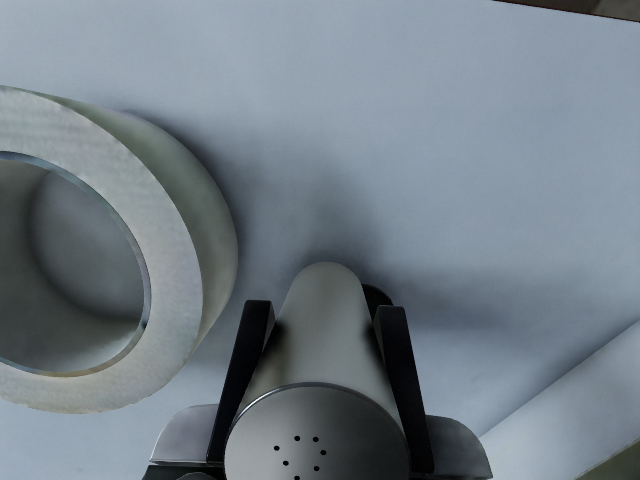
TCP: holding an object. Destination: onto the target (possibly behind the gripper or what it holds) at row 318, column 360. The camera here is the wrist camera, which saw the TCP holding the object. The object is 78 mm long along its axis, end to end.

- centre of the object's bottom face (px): (326, 297)
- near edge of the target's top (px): (358, 285)
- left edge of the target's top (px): (324, 320)
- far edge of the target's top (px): (361, 349)
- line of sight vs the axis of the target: 32°
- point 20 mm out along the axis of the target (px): (364, 346)
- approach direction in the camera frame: [0.05, -0.28, 0.96]
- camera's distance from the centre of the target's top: 14.0 cm
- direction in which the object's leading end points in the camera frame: [0.04, -0.17, 0.98]
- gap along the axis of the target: 6 mm
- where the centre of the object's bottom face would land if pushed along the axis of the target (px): (326, 290)

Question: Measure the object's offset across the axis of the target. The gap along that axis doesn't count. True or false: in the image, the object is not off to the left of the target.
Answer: False

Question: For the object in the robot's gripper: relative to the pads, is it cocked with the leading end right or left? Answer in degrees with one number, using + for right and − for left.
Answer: 1

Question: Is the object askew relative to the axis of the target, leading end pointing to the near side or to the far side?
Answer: far side

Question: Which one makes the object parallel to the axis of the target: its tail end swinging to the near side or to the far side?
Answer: far side

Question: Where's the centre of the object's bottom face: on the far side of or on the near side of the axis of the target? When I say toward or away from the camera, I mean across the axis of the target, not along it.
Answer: near side

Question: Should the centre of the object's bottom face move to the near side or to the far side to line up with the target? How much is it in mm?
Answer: 15 mm to the far side
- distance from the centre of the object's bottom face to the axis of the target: 21 mm
